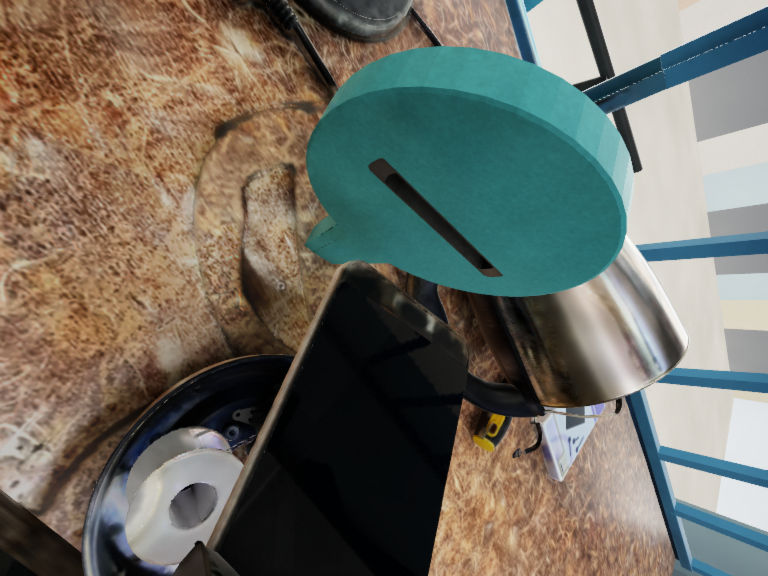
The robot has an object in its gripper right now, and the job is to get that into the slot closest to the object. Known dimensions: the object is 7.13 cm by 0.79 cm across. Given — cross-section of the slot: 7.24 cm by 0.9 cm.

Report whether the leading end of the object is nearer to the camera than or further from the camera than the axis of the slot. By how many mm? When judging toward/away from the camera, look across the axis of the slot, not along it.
nearer, 5.5 mm
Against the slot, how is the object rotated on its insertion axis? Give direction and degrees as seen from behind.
Anticlockwise 3°
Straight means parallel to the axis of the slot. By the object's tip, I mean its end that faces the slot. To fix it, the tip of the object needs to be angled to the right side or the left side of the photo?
It needs to be angled to the right side.
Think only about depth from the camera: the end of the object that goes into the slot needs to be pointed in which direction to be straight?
Toward the camera
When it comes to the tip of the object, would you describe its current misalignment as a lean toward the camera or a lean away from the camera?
Away
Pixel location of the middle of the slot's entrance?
x=443, y=228
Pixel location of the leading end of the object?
x=414, y=304
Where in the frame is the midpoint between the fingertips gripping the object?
x=343, y=568
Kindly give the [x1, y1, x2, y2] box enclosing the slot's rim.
[384, 173, 491, 268]
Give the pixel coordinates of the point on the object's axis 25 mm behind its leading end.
x=396, y=362
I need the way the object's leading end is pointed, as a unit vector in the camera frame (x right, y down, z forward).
[0.31, -0.82, 0.48]
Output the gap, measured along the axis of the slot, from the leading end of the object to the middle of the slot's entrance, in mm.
40.5 mm
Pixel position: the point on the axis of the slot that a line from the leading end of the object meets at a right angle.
x=412, y=307
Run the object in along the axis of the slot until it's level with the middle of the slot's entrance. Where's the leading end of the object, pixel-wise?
x=445, y=222
